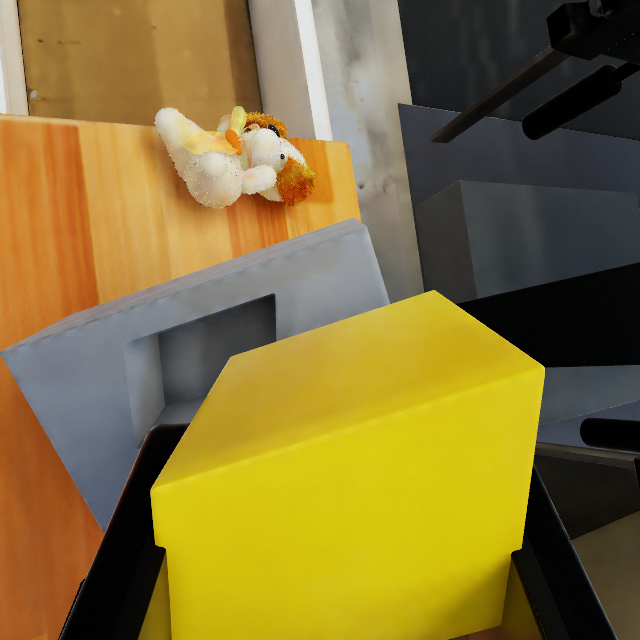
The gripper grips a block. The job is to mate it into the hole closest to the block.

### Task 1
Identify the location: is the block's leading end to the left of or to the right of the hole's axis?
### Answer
right

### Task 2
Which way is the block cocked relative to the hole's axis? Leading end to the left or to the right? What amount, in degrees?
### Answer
1° right

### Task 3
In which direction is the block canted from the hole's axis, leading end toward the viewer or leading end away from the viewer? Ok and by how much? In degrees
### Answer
2° away

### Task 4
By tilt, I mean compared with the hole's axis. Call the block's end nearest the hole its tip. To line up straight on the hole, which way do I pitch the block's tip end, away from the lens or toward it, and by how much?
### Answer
Toward the lens, 2°

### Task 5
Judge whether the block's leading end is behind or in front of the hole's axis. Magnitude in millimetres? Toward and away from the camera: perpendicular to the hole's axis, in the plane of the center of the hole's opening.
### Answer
16.1 mm in front

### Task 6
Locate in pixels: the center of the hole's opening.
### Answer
(202, 375)

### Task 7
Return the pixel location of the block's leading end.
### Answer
(329, 397)

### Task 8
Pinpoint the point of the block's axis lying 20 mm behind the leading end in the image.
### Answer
(332, 453)

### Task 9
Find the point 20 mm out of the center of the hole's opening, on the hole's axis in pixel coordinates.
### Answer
(178, 413)

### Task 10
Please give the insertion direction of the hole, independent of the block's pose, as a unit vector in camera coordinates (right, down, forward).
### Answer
[-0.01, -0.28, 0.96]

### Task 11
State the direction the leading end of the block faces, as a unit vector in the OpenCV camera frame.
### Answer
[0.00, -0.24, 0.97]

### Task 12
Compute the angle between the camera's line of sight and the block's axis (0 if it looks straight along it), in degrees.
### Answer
24

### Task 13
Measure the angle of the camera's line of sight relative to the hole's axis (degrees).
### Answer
27

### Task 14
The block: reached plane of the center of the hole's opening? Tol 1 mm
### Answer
no

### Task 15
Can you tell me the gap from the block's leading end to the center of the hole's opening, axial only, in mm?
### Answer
27.8

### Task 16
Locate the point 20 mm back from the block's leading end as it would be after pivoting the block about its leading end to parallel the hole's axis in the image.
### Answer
(334, 459)
